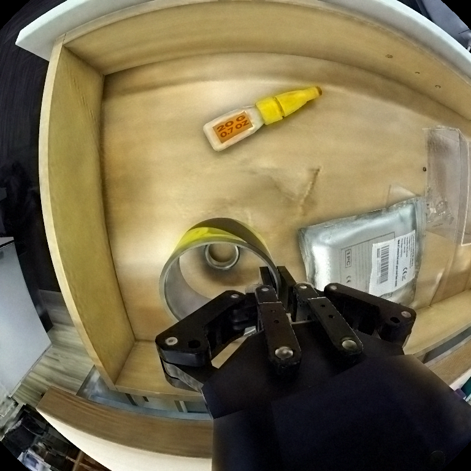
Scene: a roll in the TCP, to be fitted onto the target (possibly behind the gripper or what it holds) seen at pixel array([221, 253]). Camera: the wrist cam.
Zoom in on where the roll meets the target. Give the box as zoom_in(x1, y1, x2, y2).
zoom_in(170, 200, 310, 340)
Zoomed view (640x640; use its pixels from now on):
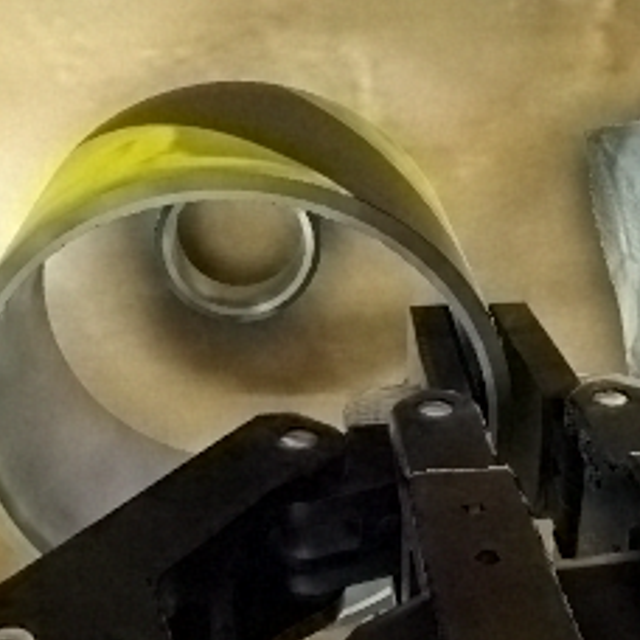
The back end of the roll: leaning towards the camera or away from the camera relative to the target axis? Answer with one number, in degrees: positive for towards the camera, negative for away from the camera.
-3
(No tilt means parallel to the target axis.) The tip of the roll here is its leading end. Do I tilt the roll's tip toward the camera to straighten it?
No.
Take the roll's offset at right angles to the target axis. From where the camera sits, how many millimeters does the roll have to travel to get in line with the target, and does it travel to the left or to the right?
1.2 mm, to the left
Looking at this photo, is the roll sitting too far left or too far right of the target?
It's sitting too far right.
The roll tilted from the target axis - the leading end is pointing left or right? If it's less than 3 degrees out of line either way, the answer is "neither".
neither
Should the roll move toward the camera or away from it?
toward
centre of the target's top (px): (237,245)
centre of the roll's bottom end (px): (239,295)
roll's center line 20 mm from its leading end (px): (235,343)
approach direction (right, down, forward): [-0.03, -0.25, 0.97]
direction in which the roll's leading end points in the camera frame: [-0.03, -0.30, 0.95]
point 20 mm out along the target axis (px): (234,281)
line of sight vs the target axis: 20 degrees
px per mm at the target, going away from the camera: 4.6
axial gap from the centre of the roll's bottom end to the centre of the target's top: 11.0 mm
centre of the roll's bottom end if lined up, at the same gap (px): (235,264)
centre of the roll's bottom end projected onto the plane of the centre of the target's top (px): (240,274)
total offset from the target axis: 6.5 mm
